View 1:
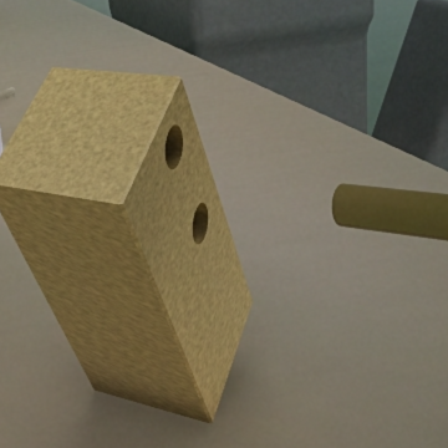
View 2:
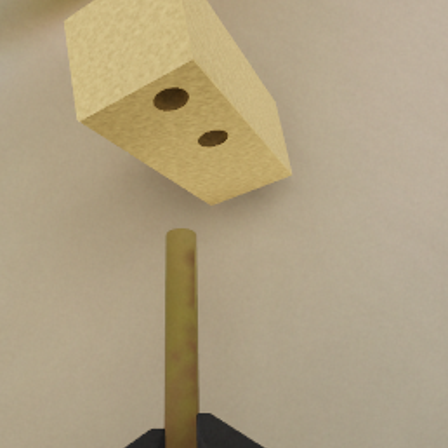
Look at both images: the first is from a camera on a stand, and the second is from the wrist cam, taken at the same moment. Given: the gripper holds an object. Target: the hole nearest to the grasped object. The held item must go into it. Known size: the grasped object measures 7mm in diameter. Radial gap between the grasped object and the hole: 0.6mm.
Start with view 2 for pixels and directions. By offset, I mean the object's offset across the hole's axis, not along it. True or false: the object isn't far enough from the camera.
False

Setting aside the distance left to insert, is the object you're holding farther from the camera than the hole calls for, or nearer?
Farther

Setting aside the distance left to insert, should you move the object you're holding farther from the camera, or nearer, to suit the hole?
Nearer

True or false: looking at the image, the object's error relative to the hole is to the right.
False

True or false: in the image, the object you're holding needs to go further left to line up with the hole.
False

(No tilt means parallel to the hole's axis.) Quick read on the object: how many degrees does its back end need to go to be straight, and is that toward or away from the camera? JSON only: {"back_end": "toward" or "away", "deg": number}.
{"back_end": "away", "deg": 6}

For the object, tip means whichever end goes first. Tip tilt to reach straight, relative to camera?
6° toward the camera.

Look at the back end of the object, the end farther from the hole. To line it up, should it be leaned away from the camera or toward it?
Away

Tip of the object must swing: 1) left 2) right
1

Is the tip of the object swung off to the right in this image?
Yes.
